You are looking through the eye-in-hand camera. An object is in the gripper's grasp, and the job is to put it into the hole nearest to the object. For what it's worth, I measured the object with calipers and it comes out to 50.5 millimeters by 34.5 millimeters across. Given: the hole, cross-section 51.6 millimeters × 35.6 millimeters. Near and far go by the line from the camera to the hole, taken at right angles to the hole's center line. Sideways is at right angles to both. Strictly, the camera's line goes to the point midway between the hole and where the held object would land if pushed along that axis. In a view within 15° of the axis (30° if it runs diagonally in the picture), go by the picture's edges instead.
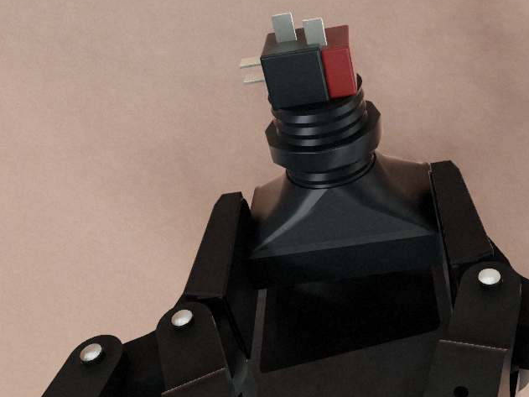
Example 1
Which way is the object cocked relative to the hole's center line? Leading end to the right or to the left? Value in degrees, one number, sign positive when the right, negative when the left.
-13.3
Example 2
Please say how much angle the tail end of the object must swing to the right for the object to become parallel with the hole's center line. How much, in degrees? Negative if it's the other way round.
-13.3
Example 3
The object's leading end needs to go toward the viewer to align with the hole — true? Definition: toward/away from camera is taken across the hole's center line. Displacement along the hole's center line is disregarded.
Yes
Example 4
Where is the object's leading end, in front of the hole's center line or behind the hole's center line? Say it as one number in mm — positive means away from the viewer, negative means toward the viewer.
3
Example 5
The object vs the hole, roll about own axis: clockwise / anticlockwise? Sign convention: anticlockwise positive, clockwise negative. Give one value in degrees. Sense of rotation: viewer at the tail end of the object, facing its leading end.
0.8
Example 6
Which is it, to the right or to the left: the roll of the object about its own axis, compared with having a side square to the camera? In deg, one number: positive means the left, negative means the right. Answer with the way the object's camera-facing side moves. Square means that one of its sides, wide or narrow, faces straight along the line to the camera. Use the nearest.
7.3
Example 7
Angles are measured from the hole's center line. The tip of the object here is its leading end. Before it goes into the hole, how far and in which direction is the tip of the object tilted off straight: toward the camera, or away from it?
3.8° toward the camera
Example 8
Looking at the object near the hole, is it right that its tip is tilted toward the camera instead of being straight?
Yes
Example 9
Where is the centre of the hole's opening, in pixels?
(345, 299)
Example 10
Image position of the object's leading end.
(346, 238)
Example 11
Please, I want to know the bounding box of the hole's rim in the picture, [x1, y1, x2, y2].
[258, 231, 441, 374]
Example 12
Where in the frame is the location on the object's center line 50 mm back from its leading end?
(311, 71)
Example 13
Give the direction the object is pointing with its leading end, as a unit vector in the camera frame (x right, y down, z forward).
[0.17, 0.85, 0.50]
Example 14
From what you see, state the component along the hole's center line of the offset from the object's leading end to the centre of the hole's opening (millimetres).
18 mm
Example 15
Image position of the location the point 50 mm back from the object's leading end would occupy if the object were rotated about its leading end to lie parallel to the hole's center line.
(269, 95)
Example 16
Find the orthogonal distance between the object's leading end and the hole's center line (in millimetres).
9 mm
